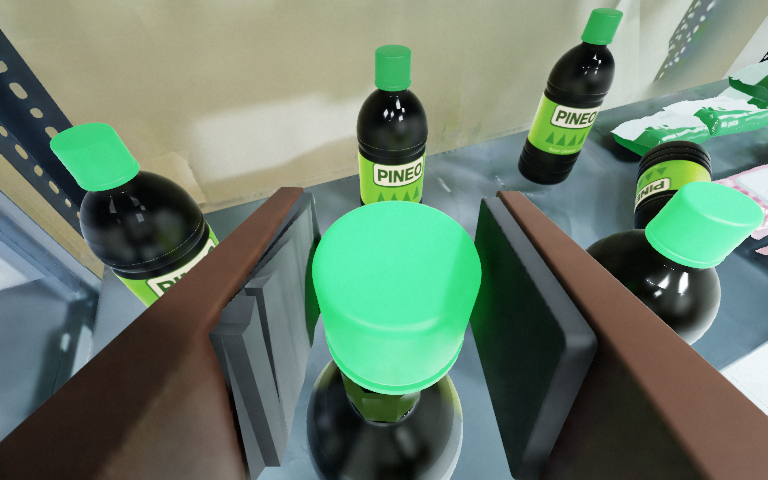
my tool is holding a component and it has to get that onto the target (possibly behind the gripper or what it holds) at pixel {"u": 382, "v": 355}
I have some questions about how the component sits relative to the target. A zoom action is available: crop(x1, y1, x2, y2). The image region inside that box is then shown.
crop(270, 210, 540, 480)
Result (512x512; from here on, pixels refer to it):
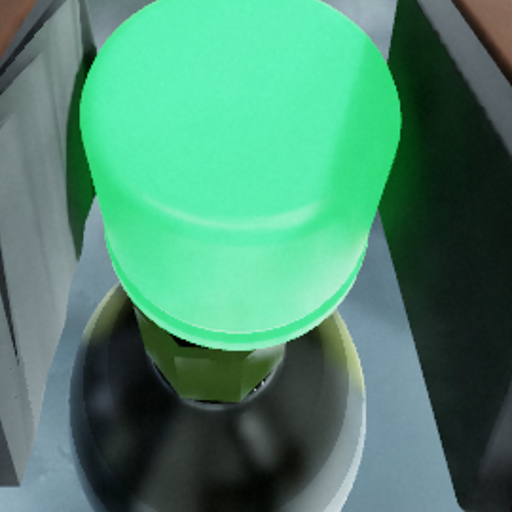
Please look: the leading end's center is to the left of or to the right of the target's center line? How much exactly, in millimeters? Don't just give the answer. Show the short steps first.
Leading end at (235,215), target at (214,276)
Gap along the axis ≈ 24.7 mm
Pushed straight on, it lands at (232,297)
Its miss has a component of 18.6 px to the right
Scale that way ≈ 6.71 px/mm
Offset = 18.6 / 6.71 = 2.8 mm
Final answer: Right, 2.8 mm
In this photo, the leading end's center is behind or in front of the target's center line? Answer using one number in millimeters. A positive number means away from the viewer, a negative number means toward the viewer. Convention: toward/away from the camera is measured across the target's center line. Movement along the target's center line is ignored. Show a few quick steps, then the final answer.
Leading end at (235,215), target at (214,276)
Gap along the axis ≈ 24.7 mm
Pushed straight on, it lands at (232,297)
Its miss has a component of 20.9 px toward the viewer
Scale that way ≈ 6.6 px/mm
Offset = 20.9 / 6.6 = 3.2 mm
Final answer: -3.2
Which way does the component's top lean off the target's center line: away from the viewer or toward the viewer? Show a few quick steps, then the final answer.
Leading end at (235,215)
20 mm back along its center line: (238,118)
If it were straight, that would be at (239,112)
The difference has a component of 5.8 px toward the viewer
At about 8.43 px/mm, that's 5.8 / 8.43 = 0.7 mm
Its top leans asin(0.7 / 20) = 2° that way, so its leading end points away from the viewer
Final answer: Toward
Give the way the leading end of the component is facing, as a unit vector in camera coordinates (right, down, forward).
[0.01, 0.65, 0.76]
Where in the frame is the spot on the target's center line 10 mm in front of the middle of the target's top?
(213,246)
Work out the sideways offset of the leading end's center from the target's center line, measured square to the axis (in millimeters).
4.2 mm
